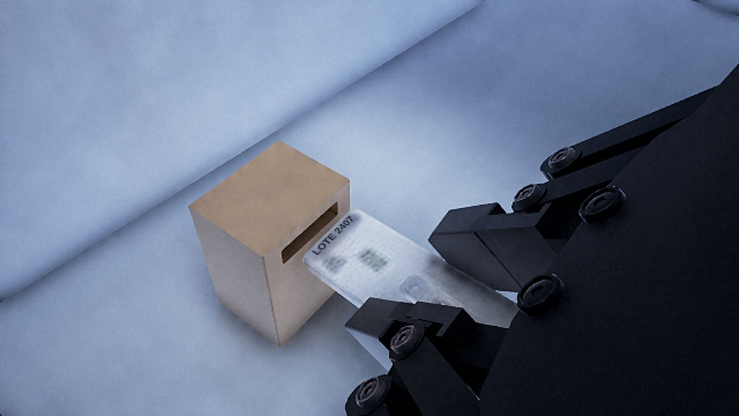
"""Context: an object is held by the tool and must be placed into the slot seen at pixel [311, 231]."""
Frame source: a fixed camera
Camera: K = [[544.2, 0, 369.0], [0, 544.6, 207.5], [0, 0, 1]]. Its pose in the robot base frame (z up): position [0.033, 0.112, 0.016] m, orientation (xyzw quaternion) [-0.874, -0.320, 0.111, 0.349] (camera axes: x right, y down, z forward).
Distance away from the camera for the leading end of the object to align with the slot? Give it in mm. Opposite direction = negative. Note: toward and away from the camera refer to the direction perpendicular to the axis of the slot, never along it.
-7

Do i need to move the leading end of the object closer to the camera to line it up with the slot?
yes

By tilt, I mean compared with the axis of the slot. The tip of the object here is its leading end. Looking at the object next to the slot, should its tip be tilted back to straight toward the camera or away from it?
Its tip should be tilted back toward the camera.

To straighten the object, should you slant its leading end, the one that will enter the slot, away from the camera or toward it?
toward

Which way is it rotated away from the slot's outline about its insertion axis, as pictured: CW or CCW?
CCW

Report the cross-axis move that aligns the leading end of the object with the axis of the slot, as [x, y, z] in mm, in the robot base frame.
[0.2, -4.7, 4.8]

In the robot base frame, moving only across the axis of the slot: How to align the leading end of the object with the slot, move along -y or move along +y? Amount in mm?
5 mm -y

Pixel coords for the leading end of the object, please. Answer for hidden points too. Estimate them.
(329, 236)

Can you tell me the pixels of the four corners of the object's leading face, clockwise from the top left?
(299, 257), (353, 205), (357, 216), (304, 268)

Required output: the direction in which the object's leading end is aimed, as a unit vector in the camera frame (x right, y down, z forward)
[-0.71, -0.42, 0.56]

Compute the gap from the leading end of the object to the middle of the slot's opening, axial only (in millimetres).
2

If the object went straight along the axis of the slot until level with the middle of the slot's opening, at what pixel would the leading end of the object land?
(324, 232)
